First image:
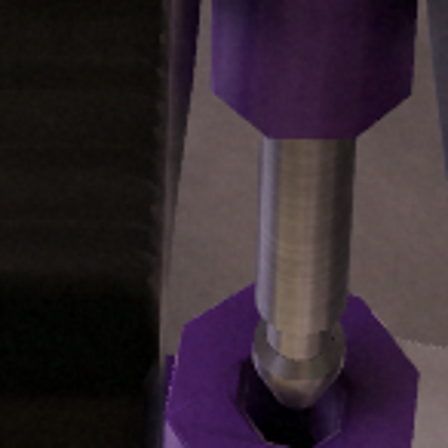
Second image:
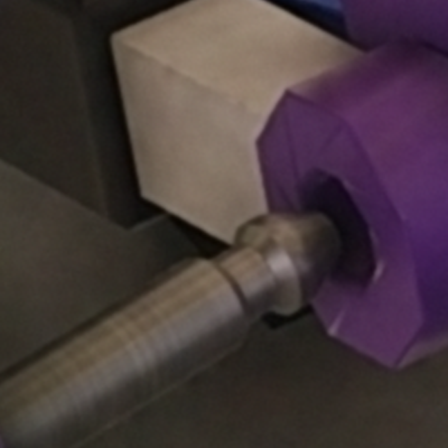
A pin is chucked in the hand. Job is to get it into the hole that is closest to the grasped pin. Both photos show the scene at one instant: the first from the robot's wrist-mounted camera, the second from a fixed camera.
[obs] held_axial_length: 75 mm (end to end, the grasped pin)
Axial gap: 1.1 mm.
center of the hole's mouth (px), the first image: (295, 396)
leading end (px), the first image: (297, 389)
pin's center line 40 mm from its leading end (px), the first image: (311, 46)
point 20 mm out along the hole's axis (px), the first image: (323, 245)
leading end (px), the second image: (326, 232)
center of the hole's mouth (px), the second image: (338, 229)
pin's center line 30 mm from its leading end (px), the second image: (33, 412)
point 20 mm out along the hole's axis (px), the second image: (128, 331)
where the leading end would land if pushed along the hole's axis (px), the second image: (337, 227)
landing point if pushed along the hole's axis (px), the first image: (295, 397)

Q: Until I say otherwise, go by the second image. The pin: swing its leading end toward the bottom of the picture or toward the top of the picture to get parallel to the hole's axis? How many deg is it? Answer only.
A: down, 5.0 degrees

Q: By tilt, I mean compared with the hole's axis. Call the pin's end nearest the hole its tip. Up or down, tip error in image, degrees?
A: Up 5.0°

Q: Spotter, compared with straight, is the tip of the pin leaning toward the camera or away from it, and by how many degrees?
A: Away from the camera, 3.5°

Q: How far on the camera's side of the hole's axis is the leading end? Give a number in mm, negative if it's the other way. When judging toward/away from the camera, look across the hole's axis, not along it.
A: 0

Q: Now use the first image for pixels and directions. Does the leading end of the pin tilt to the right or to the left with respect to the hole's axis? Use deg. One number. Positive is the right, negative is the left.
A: 5.6

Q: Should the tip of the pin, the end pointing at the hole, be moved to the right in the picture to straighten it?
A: No
